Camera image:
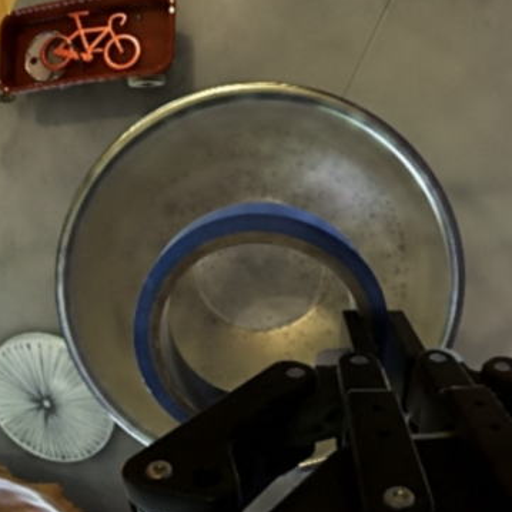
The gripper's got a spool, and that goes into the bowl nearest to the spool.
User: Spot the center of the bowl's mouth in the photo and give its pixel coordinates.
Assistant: (262, 304)
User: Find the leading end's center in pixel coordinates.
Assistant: (259, 319)
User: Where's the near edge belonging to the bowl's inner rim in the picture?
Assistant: (247, 92)
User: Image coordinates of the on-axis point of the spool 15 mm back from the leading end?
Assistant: (259, 335)
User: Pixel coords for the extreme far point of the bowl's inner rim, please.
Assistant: (276, 469)
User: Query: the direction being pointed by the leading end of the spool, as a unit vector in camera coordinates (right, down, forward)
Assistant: [-0.05, -0.39, 0.92]
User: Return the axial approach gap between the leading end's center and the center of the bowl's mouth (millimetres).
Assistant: 23.9
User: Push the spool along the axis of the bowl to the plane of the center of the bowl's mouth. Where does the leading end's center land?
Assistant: (258, 301)
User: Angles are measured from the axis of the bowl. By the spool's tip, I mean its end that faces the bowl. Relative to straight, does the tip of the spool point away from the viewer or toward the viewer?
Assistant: toward
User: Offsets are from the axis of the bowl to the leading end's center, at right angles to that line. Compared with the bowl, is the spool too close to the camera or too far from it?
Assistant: Too close
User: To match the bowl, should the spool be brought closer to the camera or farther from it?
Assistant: Farther
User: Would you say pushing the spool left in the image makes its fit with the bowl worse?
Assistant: Yes
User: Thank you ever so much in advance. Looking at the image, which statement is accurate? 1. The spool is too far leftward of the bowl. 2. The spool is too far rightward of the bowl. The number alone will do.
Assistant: 1
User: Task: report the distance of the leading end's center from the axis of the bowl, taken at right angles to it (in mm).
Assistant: 2.4
